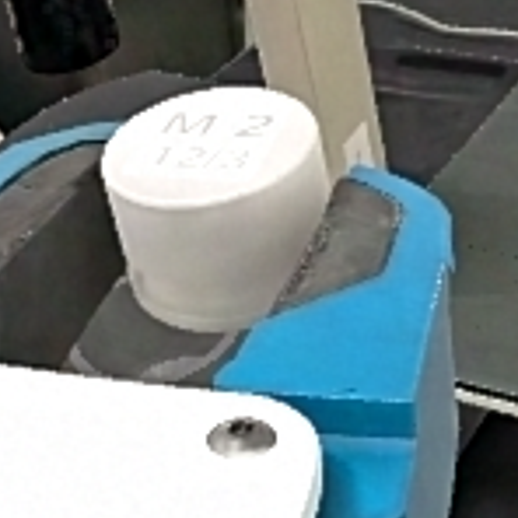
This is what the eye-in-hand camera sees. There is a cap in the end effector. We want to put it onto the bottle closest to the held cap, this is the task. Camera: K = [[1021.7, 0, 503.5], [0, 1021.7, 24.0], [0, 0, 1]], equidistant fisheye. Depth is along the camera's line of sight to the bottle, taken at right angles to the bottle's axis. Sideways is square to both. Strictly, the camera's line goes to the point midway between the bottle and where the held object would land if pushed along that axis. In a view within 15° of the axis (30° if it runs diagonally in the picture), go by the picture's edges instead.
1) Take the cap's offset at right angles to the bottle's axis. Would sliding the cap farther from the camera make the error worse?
Yes
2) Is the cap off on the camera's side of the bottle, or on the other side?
the other side
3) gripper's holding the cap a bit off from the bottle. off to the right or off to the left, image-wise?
to the right
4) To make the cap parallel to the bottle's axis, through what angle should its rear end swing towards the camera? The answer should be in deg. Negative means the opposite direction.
-1
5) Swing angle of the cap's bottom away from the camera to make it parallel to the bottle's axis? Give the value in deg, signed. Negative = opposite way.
-1
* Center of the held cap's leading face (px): (236, 259)
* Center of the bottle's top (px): (154, 322)
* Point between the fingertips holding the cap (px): (253, 199)
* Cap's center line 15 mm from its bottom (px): (220, 195)
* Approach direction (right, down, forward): [0.07, 0.90, 0.42]
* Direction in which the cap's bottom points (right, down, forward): [0.05, 0.90, 0.43]
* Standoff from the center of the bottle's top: 4.6 mm
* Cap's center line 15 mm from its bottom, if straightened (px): (219, 194)
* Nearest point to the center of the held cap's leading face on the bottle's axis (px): (147, 303)
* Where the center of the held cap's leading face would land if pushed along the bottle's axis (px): (241, 278)
